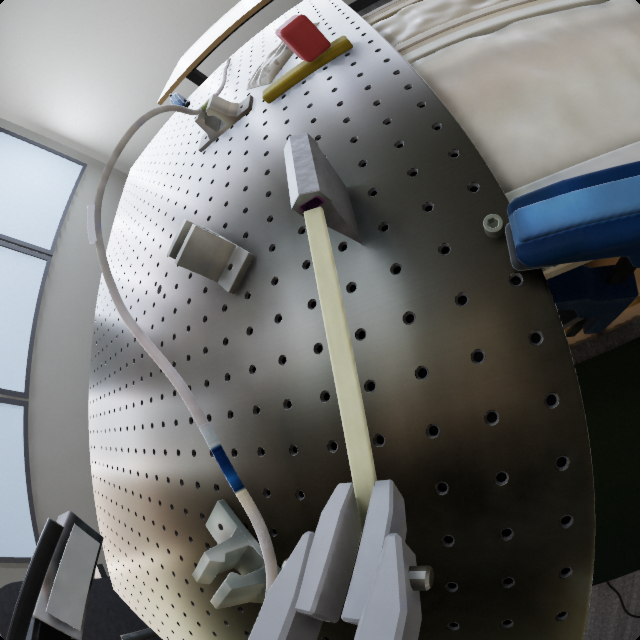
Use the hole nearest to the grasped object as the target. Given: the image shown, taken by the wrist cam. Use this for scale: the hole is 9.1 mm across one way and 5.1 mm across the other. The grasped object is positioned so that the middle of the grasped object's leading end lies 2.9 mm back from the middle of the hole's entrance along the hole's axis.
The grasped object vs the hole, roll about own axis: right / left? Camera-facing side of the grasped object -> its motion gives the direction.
right
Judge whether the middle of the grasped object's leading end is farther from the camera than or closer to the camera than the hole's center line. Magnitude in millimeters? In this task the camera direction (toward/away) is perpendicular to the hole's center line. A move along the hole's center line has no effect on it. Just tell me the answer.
farther, 1 mm
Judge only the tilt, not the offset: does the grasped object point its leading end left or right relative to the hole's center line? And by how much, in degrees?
left, 1°
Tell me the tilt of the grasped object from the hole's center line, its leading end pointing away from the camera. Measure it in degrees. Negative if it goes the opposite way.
-5
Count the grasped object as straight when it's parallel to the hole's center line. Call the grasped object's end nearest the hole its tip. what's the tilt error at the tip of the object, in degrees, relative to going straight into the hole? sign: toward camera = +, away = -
+5°
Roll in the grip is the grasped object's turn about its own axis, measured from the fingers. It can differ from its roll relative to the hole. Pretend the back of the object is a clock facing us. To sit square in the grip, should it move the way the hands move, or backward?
It should move backward, 13°.
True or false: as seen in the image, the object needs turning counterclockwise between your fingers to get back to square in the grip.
True
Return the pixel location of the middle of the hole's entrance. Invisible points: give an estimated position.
(311, 204)
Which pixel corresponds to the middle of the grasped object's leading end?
(313, 210)
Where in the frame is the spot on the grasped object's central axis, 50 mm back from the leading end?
(336, 324)
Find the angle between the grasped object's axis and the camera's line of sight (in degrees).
54°
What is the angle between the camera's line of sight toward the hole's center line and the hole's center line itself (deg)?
48°
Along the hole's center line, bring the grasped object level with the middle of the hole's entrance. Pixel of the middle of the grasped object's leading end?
(312, 205)
